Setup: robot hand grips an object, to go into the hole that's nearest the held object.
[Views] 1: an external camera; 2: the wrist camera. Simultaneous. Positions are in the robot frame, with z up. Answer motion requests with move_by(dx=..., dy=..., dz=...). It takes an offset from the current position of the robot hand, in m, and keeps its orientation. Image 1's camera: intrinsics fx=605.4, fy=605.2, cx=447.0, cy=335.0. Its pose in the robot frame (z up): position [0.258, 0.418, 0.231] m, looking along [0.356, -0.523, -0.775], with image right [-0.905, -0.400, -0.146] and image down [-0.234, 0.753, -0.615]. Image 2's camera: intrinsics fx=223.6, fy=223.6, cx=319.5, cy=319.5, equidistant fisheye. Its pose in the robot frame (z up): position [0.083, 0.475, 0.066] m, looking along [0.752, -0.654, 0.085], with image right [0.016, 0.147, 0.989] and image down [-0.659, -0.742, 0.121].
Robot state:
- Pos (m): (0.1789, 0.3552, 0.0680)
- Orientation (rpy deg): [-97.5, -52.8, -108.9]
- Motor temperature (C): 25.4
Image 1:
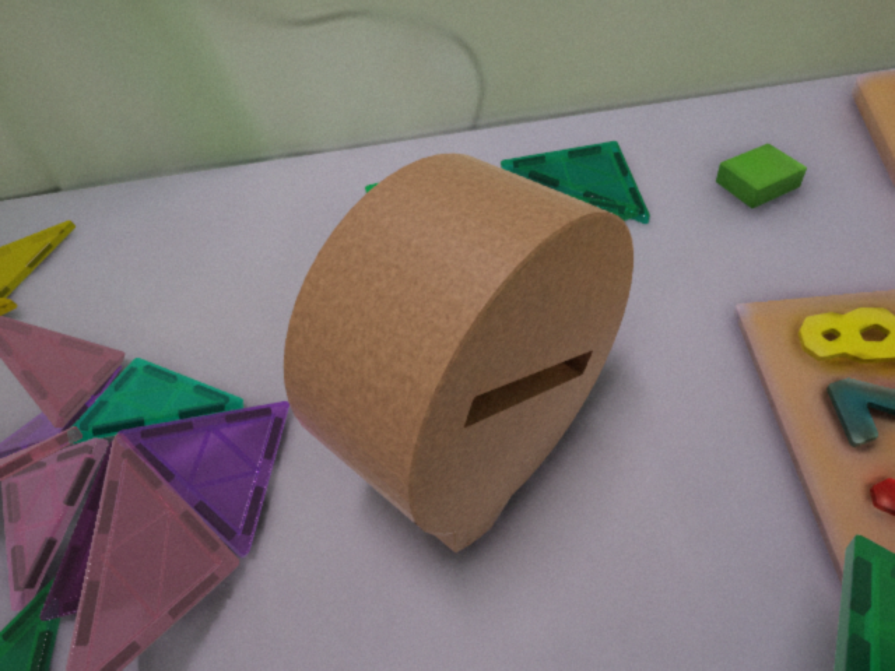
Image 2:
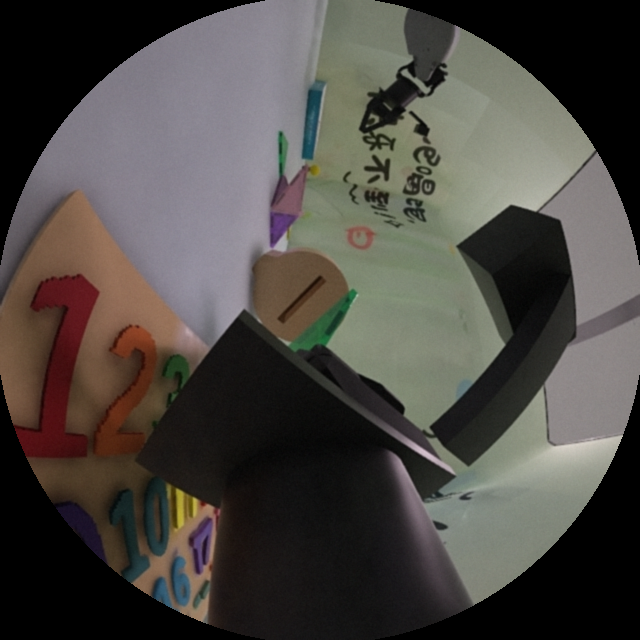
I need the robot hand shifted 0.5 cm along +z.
move_by(dx=0.0000, dy=0.0000, dz=0.0050)
